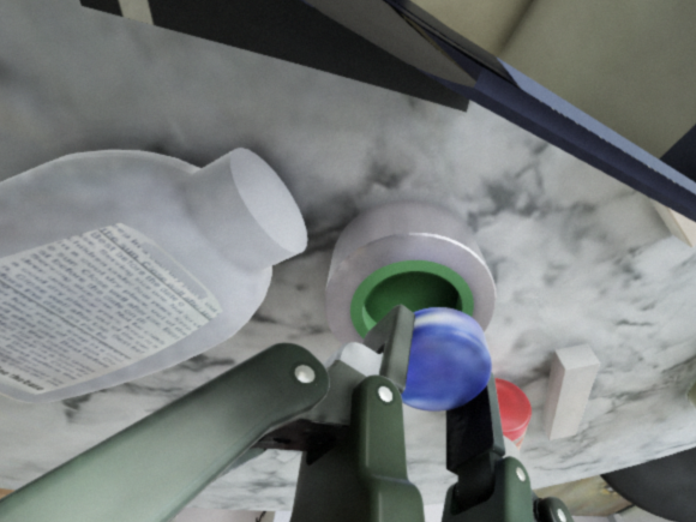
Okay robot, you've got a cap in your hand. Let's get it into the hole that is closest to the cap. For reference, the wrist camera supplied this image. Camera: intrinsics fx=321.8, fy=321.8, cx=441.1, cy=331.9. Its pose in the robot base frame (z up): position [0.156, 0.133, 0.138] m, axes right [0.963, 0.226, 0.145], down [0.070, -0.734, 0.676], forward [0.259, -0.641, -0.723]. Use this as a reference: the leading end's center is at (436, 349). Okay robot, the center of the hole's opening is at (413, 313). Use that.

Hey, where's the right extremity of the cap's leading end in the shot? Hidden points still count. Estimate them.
(485, 343)
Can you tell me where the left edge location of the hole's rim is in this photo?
(364, 321)
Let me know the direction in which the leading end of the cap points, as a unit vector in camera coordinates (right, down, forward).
[-0.06, -0.56, 0.83]
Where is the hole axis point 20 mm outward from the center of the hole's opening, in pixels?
(418, 346)
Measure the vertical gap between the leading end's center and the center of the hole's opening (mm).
20
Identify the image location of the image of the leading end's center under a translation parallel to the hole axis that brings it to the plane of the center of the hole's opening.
(430, 316)
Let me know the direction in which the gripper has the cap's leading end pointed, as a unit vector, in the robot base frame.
[0.11, -0.14, -0.98]
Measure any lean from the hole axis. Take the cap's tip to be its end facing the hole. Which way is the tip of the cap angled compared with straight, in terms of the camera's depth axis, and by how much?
Away from the camera, 9°
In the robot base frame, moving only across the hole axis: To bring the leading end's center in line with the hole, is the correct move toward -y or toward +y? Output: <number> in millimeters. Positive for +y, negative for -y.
+1
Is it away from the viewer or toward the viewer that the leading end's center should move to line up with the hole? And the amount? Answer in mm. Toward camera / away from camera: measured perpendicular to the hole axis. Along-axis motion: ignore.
3 mm toward
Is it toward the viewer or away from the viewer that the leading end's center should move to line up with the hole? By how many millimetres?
3 mm toward
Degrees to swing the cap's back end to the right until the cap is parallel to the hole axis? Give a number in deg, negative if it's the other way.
+4
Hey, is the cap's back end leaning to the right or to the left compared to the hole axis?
left
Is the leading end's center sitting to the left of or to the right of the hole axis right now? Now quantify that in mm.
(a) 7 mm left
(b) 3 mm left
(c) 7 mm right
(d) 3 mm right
c
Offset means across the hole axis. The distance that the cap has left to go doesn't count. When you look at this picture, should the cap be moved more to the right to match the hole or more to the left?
left
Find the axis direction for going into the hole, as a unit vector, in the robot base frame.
[0.00, 0.00, -1.00]
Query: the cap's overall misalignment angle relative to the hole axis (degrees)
10
